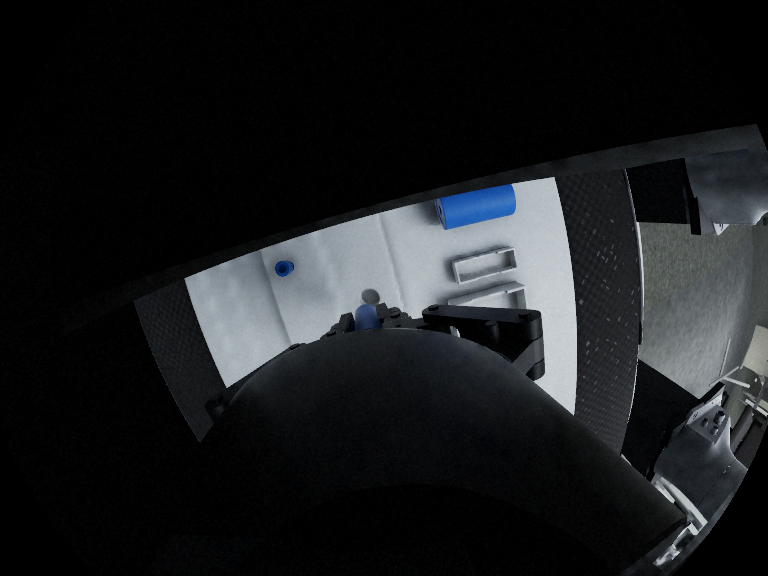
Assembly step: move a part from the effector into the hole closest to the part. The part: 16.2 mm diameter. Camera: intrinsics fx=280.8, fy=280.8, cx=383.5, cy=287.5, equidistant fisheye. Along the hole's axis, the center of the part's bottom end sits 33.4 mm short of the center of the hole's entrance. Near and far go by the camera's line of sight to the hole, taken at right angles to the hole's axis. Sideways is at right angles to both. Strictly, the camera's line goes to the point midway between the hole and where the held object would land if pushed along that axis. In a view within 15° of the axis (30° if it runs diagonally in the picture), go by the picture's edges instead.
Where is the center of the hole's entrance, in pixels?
[369, 298]

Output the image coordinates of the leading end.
[366, 315]

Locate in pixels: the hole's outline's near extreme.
[373, 289]

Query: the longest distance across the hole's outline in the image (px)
21 px

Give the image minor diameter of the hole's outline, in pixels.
20 px

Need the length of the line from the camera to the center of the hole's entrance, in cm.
22.9 cm

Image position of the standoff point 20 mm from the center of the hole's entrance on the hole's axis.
[366, 304]

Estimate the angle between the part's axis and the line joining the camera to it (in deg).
18 deg

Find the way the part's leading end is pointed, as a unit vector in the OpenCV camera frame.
[-0.11, -0.21, 0.97]

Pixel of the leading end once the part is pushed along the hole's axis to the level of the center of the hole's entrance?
[370, 303]

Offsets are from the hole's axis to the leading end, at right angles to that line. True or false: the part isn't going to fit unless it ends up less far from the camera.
True

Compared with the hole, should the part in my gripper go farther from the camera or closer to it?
It should go closer to the camera.

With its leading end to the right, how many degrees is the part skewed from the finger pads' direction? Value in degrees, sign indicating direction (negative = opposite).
0

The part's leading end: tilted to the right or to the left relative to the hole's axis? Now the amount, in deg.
left, 9 deg

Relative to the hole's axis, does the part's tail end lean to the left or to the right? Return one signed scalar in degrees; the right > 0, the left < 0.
9

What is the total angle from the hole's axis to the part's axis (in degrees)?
9 deg
